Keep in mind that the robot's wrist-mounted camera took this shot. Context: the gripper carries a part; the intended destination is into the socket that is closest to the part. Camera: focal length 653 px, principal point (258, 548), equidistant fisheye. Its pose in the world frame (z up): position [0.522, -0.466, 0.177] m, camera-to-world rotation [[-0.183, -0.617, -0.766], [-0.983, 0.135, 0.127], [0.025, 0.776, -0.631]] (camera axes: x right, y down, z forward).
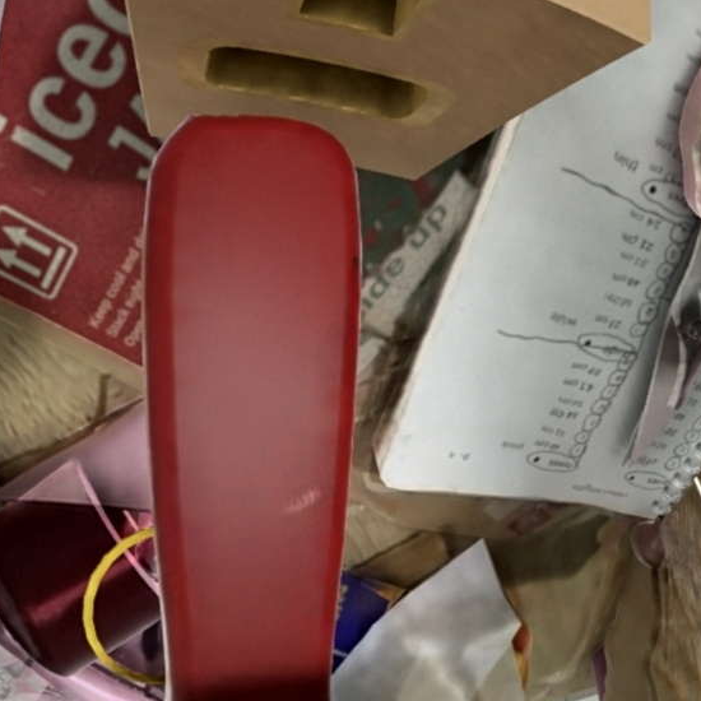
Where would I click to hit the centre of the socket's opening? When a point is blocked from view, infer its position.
(314, 83)
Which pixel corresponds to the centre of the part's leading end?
(251, 122)
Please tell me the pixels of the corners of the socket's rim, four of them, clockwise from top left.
(206, 43), (438, 89), (402, 122), (203, 86)
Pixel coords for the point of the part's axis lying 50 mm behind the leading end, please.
(248, 483)
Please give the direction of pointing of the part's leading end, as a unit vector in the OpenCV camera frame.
[0.01, -0.96, -0.28]
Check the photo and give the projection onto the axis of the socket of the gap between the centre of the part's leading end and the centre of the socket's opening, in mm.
8.7 mm
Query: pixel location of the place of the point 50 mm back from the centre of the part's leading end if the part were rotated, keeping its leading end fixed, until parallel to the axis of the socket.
(202, 479)
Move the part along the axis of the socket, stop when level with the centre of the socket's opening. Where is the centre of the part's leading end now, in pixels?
(260, 68)
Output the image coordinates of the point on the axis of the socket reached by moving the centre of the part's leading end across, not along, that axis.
(306, 136)
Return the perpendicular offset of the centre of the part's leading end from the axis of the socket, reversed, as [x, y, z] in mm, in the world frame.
[-3.7, -7.1, -1.5]
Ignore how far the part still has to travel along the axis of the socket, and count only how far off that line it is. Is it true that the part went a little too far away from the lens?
No
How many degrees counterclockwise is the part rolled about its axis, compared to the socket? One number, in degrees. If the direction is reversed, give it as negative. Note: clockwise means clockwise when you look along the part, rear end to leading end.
-7
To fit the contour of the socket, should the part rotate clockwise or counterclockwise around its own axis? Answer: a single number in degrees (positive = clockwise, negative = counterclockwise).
-7
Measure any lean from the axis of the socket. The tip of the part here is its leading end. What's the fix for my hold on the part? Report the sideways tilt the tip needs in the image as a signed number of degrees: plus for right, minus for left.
7°
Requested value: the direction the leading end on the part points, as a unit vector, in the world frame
[0.81, -0.17, -0.56]
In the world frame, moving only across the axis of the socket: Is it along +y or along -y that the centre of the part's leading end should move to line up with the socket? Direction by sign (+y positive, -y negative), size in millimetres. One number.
-7.1
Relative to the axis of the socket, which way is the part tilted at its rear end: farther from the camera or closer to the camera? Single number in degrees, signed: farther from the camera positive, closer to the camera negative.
-1
